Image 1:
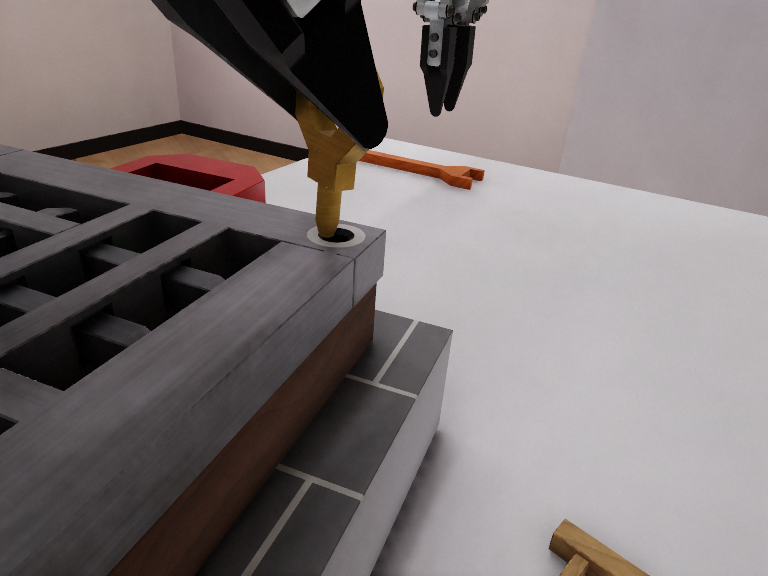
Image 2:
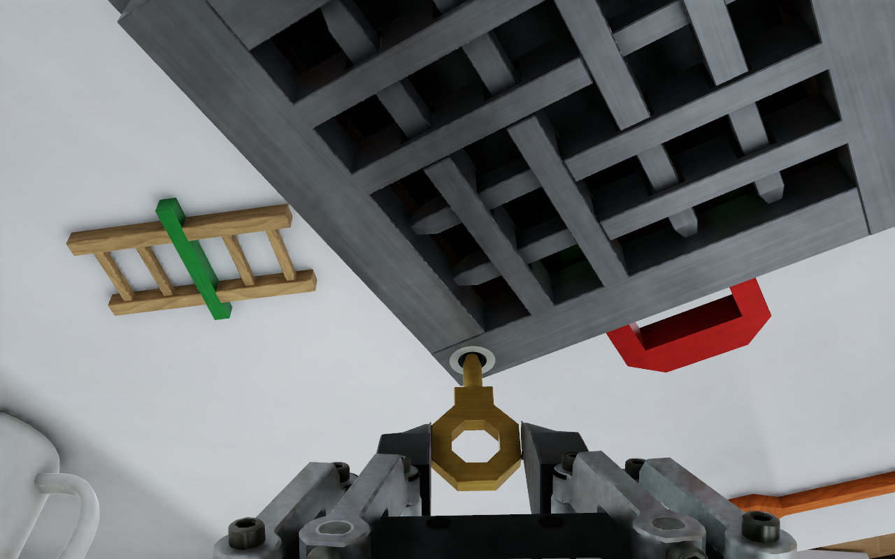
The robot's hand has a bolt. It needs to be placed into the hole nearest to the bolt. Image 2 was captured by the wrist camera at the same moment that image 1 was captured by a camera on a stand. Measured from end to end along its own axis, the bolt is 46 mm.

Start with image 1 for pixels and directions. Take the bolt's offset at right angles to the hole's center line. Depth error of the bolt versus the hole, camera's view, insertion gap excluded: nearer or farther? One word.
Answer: nearer
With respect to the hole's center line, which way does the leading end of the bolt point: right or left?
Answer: left
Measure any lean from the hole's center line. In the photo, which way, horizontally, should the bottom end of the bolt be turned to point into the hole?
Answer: Right
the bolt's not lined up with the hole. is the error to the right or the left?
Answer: to the left
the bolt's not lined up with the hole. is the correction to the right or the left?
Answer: to the right
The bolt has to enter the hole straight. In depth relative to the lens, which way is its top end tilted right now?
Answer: Away from the lens
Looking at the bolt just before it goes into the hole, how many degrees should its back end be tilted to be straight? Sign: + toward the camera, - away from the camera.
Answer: +2°
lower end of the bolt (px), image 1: (326, 235)
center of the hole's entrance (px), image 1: (336, 235)
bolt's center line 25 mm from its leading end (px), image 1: (333, 135)
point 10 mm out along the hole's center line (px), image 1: (337, 198)
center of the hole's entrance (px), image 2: (472, 361)
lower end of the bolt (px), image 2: (471, 356)
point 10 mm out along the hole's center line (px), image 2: (473, 385)
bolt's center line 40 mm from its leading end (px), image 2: (476, 468)
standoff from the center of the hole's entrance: 0.08 cm
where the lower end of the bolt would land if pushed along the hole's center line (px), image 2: (471, 354)
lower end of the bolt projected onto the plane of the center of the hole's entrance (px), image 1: (326, 238)
